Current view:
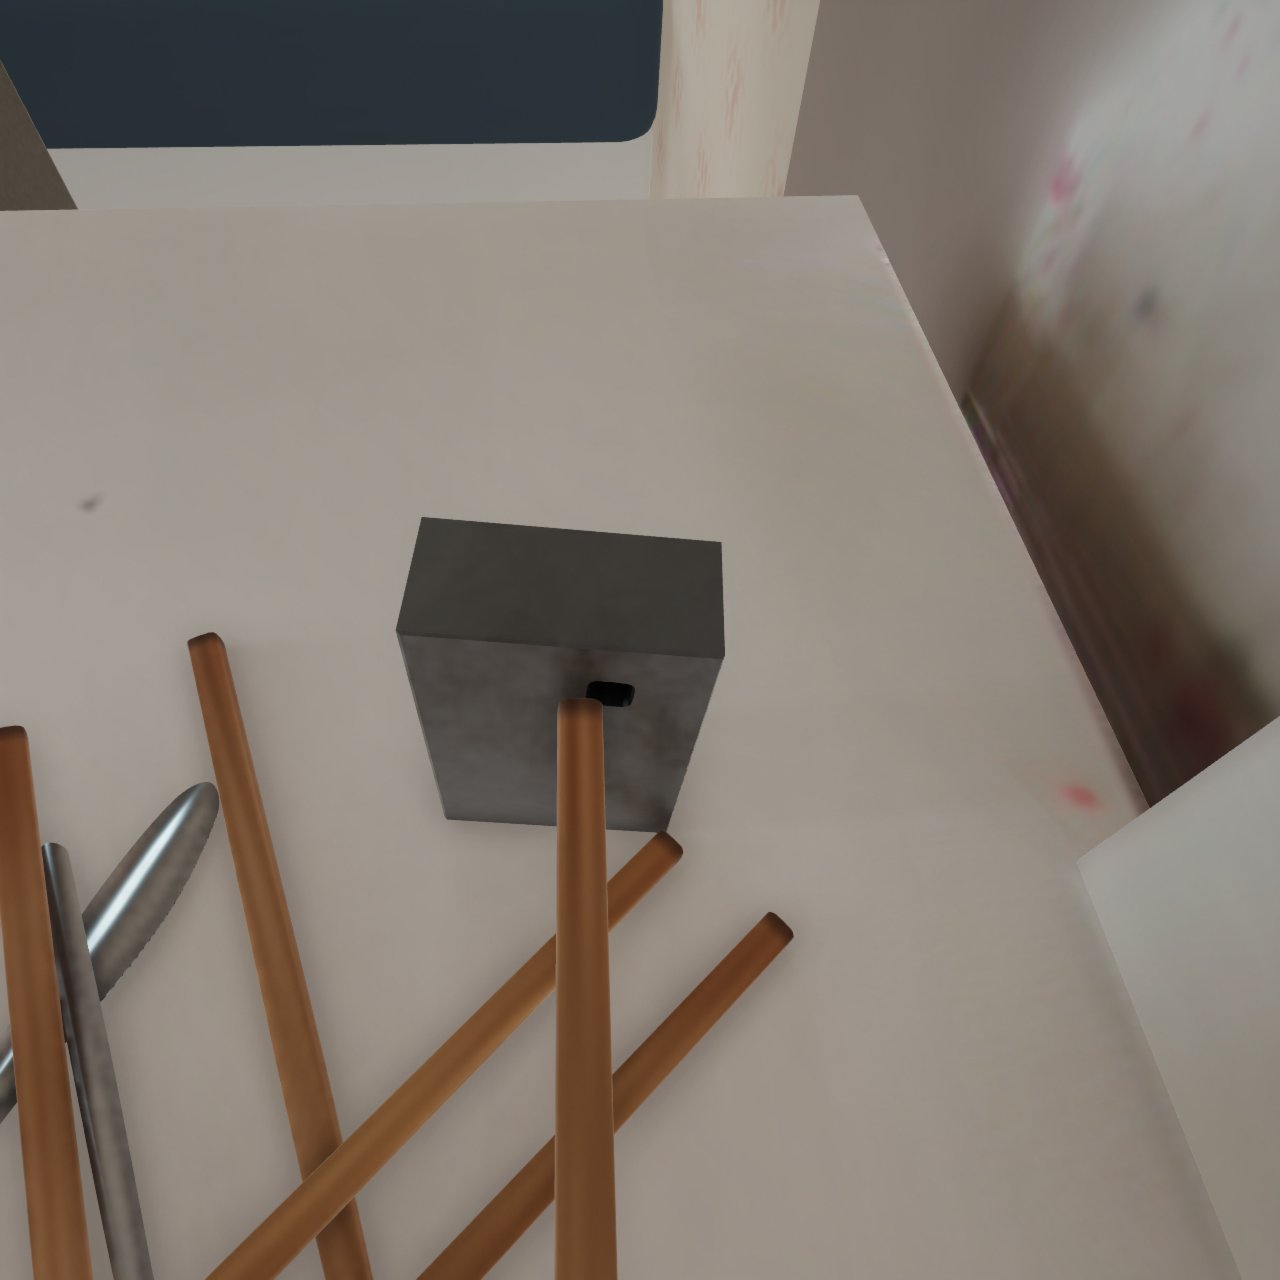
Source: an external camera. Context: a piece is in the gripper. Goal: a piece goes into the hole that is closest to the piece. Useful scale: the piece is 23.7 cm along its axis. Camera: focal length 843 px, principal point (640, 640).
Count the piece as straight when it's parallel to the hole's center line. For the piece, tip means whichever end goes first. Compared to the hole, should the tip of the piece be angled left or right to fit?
Right.

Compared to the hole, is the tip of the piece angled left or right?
Left.

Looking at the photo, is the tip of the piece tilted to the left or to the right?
To the left.

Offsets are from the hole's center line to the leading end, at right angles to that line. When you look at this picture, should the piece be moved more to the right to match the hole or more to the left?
right

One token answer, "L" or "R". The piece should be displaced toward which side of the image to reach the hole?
R

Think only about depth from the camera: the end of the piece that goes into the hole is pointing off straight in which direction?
Toward the camera

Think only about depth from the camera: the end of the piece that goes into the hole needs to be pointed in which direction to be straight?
Away from the camera

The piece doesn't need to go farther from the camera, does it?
No, it doesn't.

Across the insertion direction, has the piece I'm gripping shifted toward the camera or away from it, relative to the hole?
It has shifted away from the camera.

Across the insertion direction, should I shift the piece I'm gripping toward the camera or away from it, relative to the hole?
I should shift it toward the camera.
